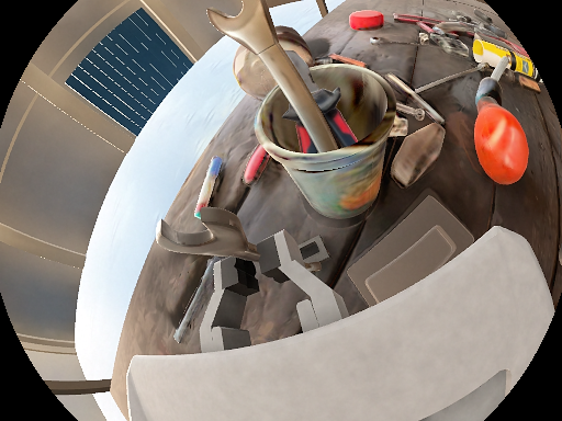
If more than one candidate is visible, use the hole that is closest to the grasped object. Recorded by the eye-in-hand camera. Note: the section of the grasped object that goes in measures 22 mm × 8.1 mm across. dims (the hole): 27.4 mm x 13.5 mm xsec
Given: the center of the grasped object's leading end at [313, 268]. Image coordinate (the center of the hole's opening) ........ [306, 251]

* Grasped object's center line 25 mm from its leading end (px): [307, 267]
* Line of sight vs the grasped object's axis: 14 deg
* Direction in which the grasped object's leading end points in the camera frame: [0.38, 0.33, 0.87]
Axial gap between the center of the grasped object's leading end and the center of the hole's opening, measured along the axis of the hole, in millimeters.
Hard to tell at this size: about 0 to 16 mm. A closer look would help.
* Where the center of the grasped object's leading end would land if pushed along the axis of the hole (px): [313, 268]
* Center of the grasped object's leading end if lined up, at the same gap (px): [306, 251]
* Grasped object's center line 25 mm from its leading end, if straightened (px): [306, 266]
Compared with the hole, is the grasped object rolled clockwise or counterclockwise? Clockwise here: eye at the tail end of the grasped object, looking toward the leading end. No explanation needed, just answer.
Clockwise
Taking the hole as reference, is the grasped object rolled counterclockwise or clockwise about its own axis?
Clockwise
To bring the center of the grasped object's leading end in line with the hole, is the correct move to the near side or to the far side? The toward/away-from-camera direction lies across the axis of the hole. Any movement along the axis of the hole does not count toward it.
Far side
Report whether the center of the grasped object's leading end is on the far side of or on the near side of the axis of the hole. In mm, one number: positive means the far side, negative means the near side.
-15.2
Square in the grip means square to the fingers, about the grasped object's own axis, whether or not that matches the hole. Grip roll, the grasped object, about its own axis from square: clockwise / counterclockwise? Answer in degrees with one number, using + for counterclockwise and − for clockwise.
-9
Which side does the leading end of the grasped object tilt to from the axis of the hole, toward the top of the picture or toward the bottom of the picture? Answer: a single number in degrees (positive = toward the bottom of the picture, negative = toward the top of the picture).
-1
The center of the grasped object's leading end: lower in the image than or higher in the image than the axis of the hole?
Lower
